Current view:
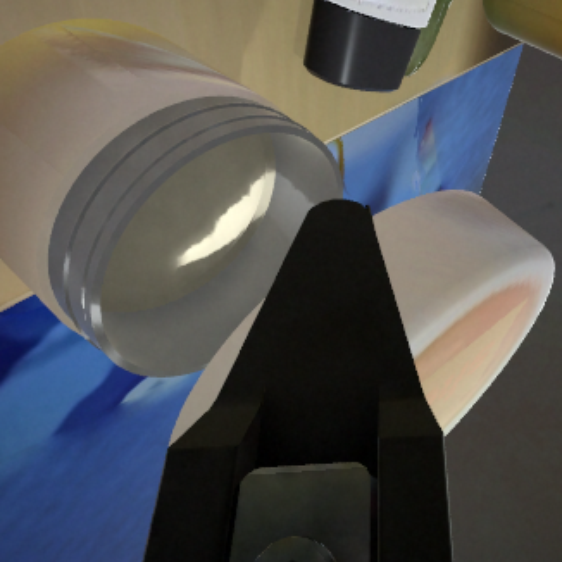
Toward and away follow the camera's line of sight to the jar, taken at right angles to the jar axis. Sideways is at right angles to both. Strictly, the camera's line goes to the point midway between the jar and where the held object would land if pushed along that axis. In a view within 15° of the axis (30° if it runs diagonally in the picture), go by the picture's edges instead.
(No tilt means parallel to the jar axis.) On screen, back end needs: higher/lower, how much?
Higher, 7.9°
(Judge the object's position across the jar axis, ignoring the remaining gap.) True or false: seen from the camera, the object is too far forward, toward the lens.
True
